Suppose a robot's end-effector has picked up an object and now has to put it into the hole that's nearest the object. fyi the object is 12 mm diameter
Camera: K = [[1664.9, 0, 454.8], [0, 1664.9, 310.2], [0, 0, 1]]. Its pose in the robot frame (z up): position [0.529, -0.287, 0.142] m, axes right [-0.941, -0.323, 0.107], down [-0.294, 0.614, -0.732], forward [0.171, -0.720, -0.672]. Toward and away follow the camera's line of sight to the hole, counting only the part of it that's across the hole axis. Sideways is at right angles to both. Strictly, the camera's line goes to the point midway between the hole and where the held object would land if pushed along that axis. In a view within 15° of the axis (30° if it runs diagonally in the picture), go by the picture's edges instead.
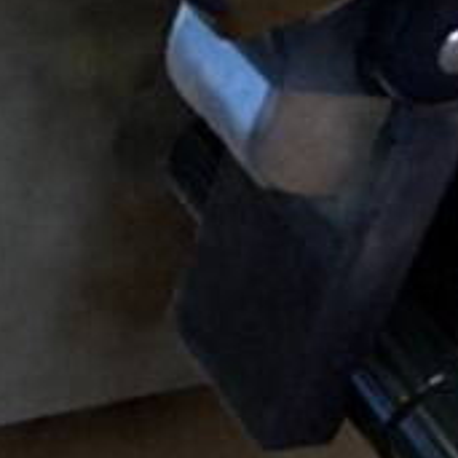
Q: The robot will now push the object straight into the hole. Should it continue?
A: Yes. It's lined up and straight, so push it straight in.
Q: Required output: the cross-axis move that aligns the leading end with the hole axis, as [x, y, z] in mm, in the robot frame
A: [0.9, 1.1, -0.5]
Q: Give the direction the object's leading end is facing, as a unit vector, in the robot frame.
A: [0.78, -0.63, 0.00]
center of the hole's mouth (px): x=184, y=133
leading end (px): x=216, y=152
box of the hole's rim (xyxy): [112, 68, 252, 196]
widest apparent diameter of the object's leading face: 112 px
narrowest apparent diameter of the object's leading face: 80 px
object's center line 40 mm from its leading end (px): x=410, y=393
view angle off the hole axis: 43 deg
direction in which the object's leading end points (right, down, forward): [-0.53, -0.61, 0.58]
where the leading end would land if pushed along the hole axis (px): x=196, y=126
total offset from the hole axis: 1.5 mm
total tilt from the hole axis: 1 deg
